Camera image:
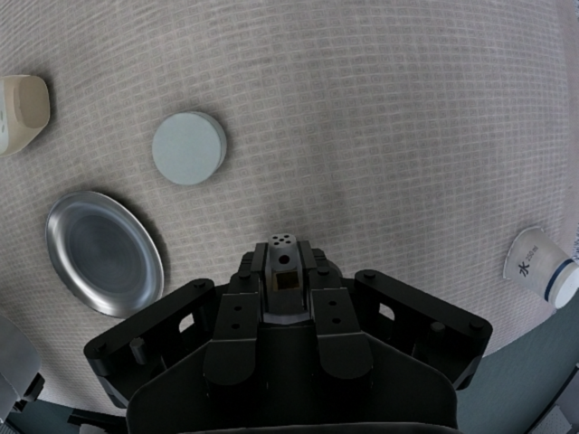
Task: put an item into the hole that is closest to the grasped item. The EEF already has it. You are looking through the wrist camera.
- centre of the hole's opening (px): (290, 279)
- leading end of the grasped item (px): (283, 263)
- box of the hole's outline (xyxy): [275, 270, 306, 290]
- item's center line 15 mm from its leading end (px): (281, 242)
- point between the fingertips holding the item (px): (283, 262)
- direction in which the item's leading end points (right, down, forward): [0.04, 0.90, 0.43]
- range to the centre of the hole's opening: 17.9 cm
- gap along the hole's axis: 15 mm
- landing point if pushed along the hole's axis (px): (286, 283)
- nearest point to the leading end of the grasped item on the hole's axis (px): (287, 260)
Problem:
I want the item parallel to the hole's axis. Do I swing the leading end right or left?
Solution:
right
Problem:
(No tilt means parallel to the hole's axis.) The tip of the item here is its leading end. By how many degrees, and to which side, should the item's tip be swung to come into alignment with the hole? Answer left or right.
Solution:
5 degrees, right
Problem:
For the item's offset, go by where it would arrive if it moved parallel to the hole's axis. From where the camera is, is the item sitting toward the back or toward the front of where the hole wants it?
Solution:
front
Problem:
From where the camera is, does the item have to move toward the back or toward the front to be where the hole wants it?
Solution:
back
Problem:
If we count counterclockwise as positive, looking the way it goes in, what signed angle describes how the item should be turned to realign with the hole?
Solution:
-6°
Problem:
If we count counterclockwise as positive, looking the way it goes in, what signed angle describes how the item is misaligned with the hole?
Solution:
6°
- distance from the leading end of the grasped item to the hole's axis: 4 mm
